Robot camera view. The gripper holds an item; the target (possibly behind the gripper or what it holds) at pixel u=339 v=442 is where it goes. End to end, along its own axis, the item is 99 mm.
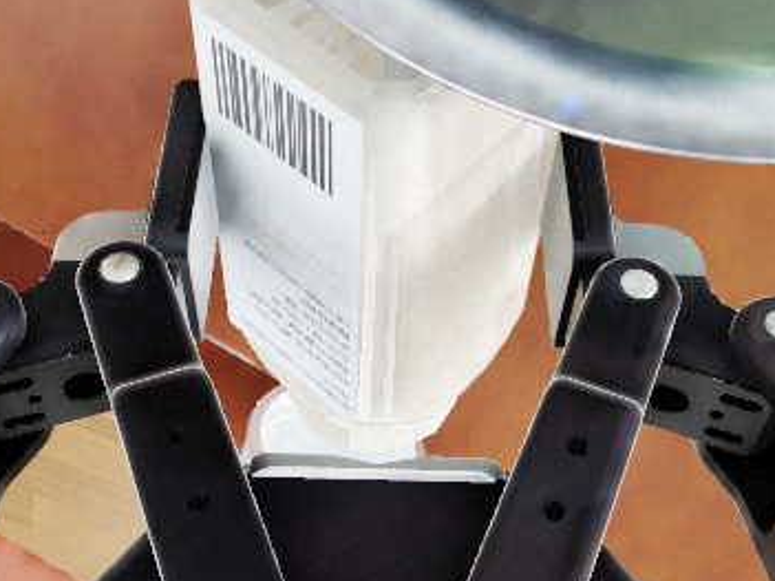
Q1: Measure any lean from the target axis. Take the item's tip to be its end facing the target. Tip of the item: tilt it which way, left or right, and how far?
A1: 11° to the left

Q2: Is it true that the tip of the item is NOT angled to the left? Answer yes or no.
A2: yes

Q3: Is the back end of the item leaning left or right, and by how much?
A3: Left, 11°

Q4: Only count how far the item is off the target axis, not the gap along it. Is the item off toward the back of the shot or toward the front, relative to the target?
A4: Toward the front

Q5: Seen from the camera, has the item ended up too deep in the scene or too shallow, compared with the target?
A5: Too shallow

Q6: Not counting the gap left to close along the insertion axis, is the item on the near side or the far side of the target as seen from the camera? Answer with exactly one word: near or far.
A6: near

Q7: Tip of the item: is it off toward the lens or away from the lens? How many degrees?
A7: Away from the lens, 15°

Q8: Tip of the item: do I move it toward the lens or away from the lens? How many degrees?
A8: Toward the lens, 15°

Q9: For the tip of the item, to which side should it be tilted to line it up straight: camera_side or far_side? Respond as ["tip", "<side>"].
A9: ["tip", "camera_side"]

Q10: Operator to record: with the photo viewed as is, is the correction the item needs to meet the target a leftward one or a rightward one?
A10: Leftward

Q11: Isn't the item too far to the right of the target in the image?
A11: Yes
